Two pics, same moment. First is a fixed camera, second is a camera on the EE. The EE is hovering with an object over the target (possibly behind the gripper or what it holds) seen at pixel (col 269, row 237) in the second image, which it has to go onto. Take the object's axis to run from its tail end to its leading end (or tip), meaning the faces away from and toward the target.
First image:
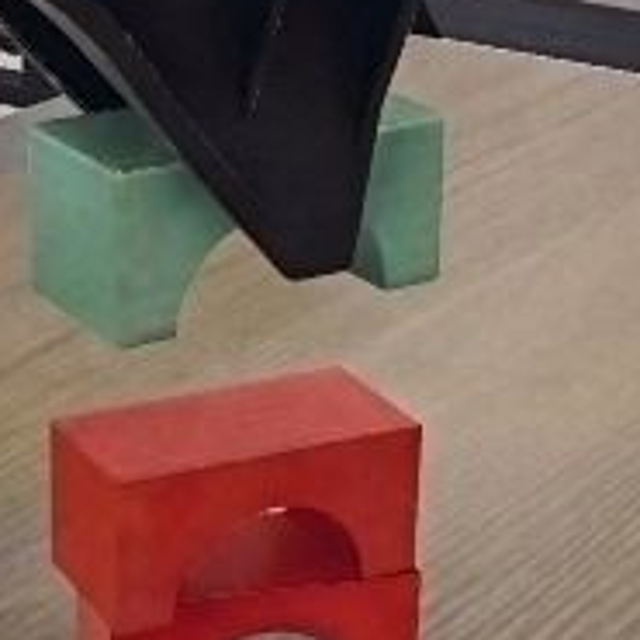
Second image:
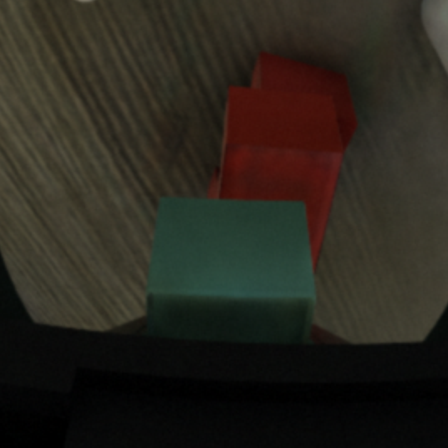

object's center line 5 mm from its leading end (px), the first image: [237, 257]
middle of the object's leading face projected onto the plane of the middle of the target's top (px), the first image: [232, 452]
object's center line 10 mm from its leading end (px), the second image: [226, 329]
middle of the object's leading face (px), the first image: [236, 286]
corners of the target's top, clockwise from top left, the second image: [224, 143], [346, 153], [306, 312], [203, 305]
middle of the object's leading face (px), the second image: [227, 297]
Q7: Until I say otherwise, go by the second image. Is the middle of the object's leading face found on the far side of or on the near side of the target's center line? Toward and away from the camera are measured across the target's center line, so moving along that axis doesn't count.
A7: near side
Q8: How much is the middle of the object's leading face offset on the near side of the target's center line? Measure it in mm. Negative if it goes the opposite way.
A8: 8.2
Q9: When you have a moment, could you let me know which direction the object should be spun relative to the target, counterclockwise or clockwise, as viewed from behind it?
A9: Clockwise
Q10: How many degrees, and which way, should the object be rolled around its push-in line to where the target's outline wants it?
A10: 4° clockwise.
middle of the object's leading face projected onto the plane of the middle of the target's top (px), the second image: [230, 215]
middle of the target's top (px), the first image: [237, 420]
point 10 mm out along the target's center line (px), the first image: [238, 367]
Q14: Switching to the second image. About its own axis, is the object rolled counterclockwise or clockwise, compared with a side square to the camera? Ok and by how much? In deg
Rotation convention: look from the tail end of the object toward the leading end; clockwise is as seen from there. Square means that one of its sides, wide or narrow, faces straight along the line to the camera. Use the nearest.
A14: clockwise, 1°
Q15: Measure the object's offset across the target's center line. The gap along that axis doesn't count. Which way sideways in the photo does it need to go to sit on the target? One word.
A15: right
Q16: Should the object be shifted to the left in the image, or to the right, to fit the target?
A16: It should be shifted to the right.
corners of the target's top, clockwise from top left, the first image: [46, 417], [342, 362], [428, 423], [117, 486]
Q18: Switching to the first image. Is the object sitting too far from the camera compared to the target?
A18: No
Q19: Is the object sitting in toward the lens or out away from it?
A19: in
